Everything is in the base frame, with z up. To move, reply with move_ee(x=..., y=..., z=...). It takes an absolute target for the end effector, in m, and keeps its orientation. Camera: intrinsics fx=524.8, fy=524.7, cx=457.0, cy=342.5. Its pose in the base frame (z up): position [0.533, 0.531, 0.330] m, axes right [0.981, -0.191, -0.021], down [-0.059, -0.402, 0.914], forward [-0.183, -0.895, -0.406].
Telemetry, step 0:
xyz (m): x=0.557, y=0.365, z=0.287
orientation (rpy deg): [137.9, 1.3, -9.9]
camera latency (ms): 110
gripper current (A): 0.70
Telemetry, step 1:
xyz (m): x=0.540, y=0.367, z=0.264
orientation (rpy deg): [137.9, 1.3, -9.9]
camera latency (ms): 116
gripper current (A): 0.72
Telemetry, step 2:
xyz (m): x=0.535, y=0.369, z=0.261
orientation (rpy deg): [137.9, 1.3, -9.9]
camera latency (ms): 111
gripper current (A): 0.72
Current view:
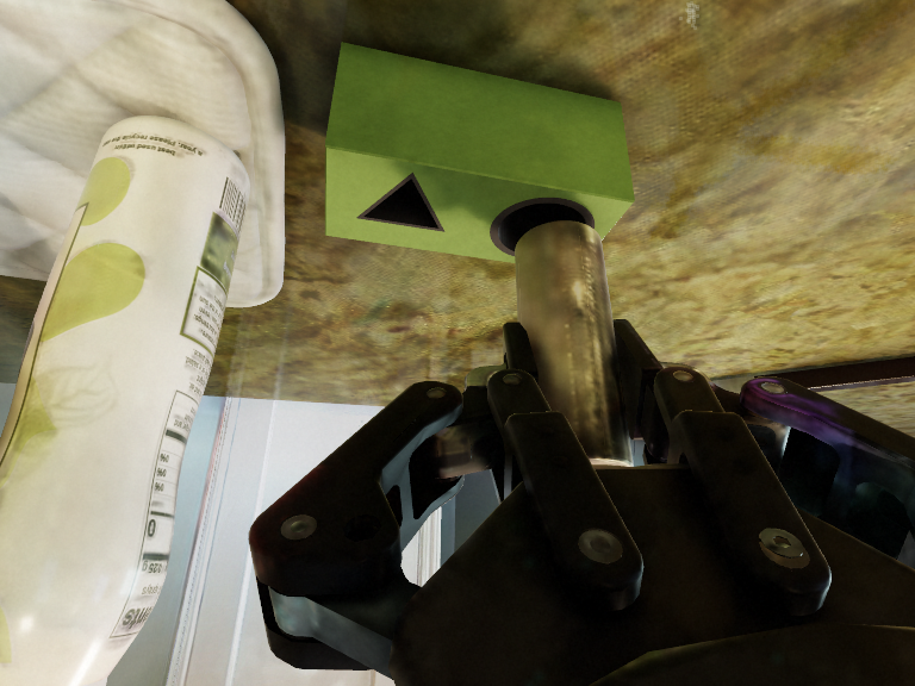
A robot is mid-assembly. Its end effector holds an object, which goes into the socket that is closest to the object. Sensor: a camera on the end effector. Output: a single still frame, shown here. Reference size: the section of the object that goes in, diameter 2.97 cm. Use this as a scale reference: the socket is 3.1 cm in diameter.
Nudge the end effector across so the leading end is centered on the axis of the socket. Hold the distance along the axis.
move_ee(x=0.530, y=0.369, z=0.261)
